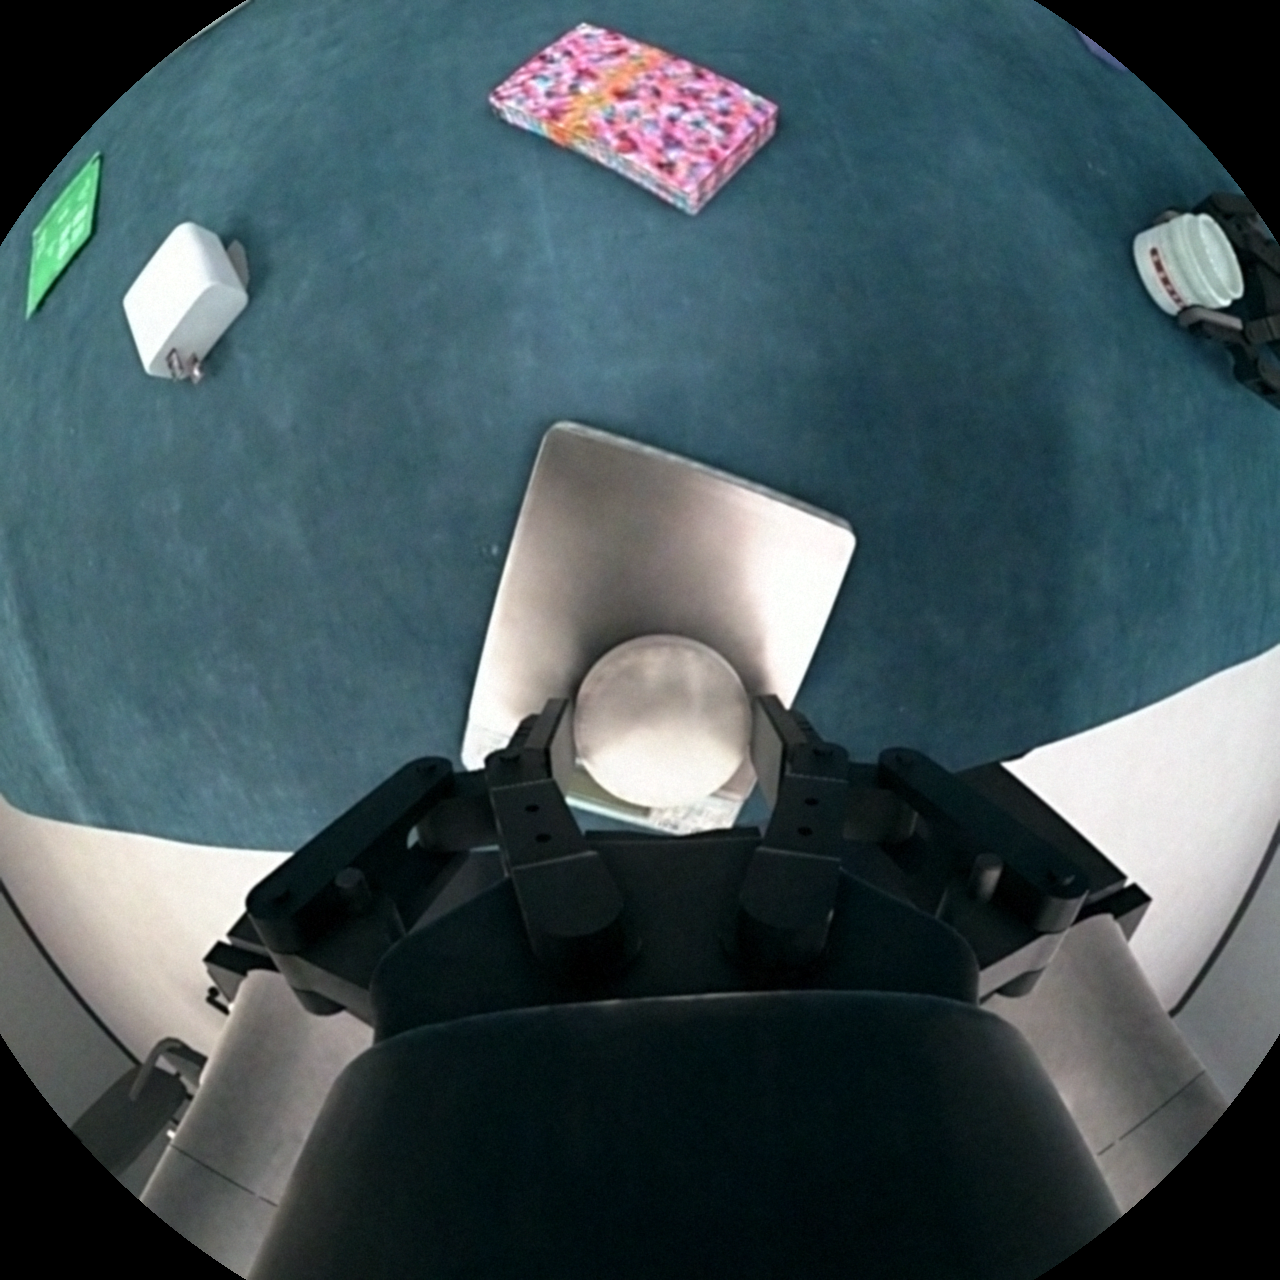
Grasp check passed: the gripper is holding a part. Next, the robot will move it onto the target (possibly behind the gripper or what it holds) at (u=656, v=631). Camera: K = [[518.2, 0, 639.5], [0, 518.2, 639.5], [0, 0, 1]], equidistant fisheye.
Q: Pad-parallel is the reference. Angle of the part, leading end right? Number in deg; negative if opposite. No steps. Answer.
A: -1
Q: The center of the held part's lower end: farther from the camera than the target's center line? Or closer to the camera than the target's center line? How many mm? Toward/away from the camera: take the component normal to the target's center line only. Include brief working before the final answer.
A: Leading end at x=662, y=718, target at x=656, y=631
Gap along the axis ≈ 1.3 mm
Pushed straight on, it lands at x=661, y=716
Its miss has a component of 85.6 px farther from the camera
Scale that way ≈ 3.01 px/mm
Offset = 85.6 / 3.01 = 28.4 mm
Answer: 28.4 mm farther
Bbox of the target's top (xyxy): [465, 422, 860, 805]
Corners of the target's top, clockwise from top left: x=547, y=422, x=860, y=533, x=745, y=805, x=465, y=722
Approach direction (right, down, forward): [0.00, -0.26, 0.97]
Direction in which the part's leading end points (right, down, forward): [0.00, -0.24, 0.97]
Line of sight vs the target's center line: 14°
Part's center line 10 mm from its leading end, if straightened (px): x=663, y=731
